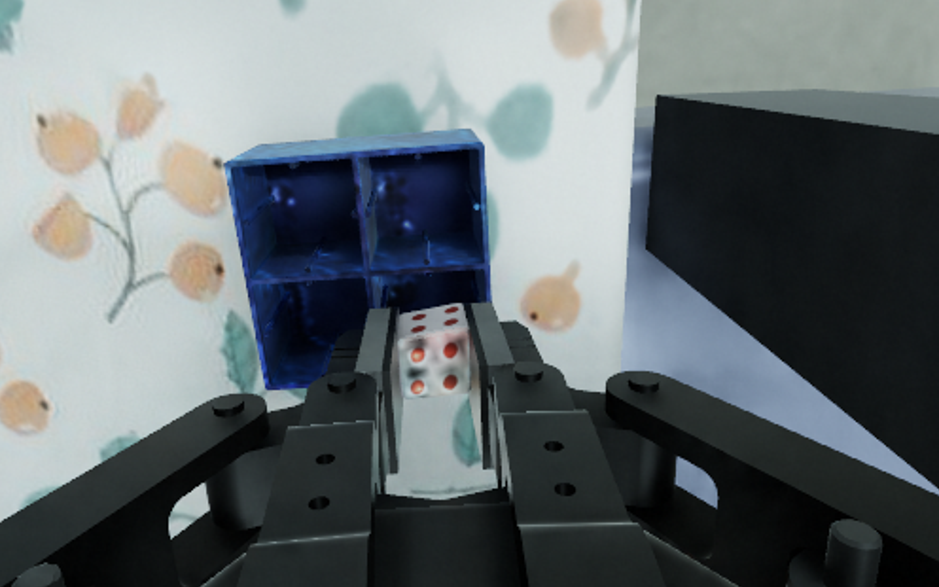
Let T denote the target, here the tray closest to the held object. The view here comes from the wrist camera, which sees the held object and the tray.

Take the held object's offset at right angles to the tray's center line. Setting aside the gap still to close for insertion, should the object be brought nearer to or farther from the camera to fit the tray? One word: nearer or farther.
farther
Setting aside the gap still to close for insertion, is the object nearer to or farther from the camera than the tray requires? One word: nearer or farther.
nearer
